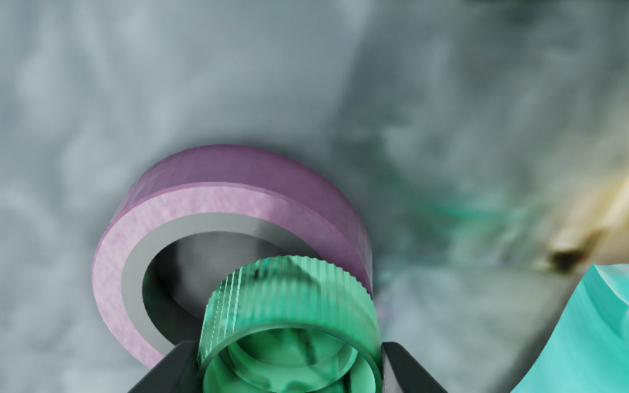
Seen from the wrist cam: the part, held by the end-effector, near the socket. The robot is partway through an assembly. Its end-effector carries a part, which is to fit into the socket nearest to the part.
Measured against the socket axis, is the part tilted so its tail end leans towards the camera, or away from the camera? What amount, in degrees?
towards, 1.3°
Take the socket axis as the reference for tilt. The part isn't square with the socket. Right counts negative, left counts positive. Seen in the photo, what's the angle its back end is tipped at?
-4.6°
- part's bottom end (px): (291, 319)
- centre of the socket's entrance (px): (230, 304)
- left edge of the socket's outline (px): (142, 286)
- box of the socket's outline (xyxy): [142, 231, 320, 366]
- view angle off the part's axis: 42.8°
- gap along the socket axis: 2.8 mm
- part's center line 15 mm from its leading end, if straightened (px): (282, 382)
